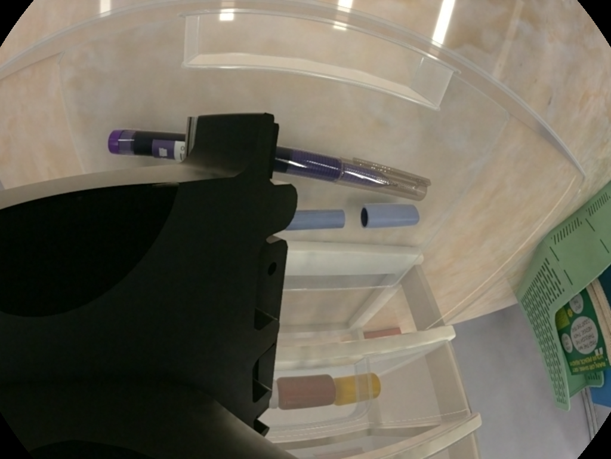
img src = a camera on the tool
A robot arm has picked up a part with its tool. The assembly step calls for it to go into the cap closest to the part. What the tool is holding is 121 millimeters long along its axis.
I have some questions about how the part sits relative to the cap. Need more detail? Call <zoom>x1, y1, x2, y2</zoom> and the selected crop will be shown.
<zoom>270, 160, 400, 290</zoom>
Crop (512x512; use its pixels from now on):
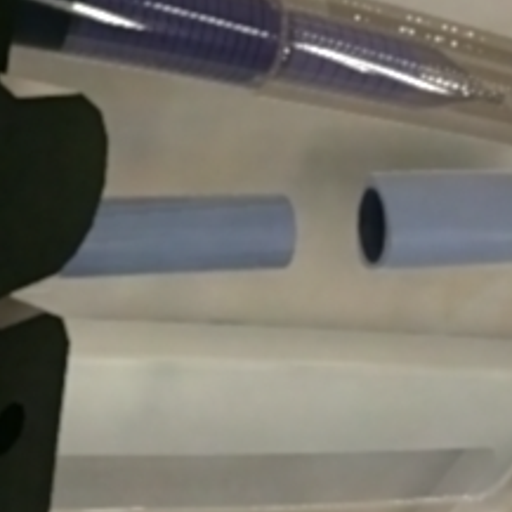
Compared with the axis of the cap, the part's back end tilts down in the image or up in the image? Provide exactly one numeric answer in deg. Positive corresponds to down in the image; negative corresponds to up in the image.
0
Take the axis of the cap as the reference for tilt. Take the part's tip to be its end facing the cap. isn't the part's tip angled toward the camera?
no
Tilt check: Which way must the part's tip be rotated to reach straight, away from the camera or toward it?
The tip must be rotated 7° toward the camera.
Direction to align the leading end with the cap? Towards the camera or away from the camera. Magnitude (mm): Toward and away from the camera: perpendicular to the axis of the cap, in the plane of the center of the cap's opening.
4.8 mm away
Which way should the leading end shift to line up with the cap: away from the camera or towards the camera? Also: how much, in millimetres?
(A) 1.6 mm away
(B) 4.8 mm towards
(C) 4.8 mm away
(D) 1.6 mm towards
C
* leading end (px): (281, 230)
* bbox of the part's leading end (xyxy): [267, 193, 296, 268]
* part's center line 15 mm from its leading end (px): (160, 234)
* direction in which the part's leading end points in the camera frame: [0.97, -0.04, 0.25]
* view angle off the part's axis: 67 degrees
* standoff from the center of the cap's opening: 13.5 mm
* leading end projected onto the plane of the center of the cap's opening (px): (385, 226)
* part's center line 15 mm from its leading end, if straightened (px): (157, 235)
